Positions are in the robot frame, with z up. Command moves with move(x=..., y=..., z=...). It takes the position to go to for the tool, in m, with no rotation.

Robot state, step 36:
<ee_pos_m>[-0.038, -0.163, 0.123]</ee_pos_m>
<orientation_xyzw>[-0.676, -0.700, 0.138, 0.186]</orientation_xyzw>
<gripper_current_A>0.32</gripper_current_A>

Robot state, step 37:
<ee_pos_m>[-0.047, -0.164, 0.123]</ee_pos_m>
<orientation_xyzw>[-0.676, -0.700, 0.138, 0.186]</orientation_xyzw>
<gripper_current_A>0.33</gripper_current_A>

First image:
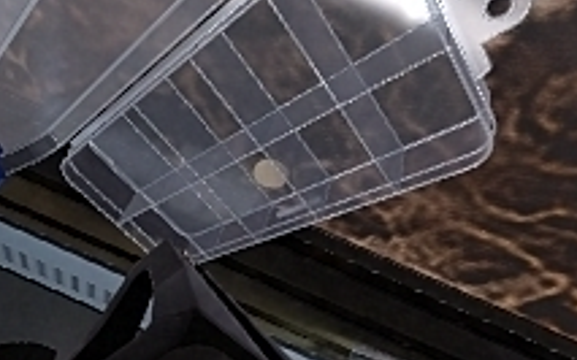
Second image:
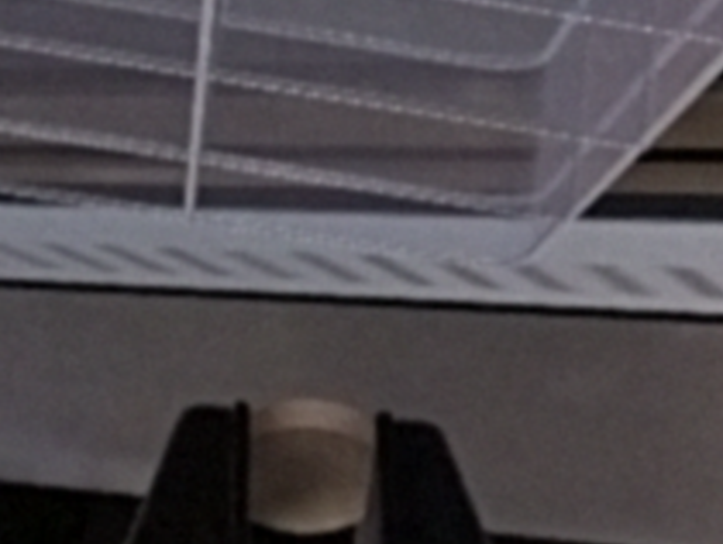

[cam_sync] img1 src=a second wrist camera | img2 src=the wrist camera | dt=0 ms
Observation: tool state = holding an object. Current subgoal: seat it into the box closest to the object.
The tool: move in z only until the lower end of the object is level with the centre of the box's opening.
move(x=-0.047, y=-0.164, z=0.101)
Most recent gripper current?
0.33 A
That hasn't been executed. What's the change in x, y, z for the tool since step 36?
[-0.009, -0.001, 0.000]
